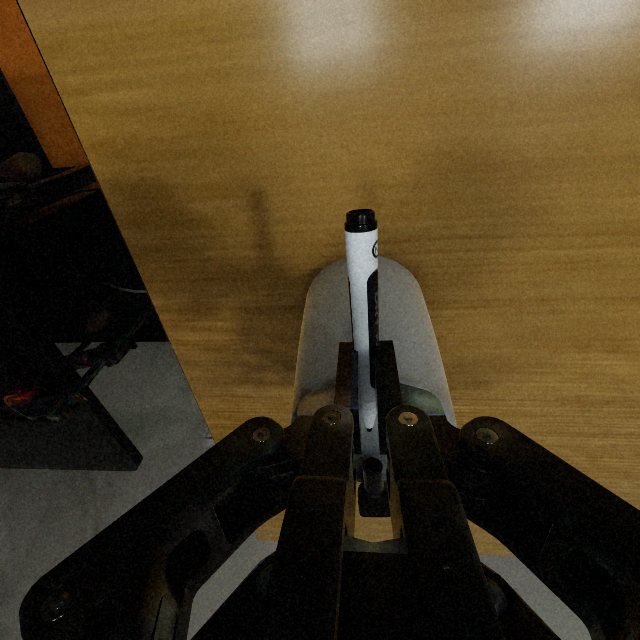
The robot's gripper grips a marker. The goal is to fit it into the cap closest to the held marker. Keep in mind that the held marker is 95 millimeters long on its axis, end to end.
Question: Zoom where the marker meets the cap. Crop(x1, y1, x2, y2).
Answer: crop(310, 340, 460, 490)
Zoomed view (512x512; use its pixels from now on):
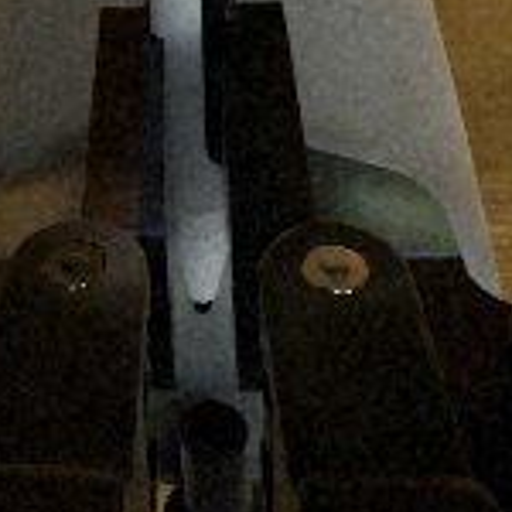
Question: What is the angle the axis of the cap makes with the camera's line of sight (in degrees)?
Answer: 30.3°
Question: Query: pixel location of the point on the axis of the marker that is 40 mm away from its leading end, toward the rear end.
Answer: (192, 61)
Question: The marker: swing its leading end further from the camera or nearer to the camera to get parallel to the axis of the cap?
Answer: further
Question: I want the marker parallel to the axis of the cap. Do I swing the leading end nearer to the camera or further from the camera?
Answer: further
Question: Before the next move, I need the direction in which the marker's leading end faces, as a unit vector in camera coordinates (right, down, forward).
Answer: [0.10, 0.88, 0.47]
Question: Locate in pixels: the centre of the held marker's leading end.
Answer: (203, 314)
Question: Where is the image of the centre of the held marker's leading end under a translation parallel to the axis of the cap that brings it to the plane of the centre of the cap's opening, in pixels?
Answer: (211, 429)
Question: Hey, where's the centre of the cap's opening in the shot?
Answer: (213, 430)
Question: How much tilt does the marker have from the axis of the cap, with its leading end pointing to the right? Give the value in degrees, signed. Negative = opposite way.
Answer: -1.1
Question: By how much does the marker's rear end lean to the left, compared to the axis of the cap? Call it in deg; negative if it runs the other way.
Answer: -1.1
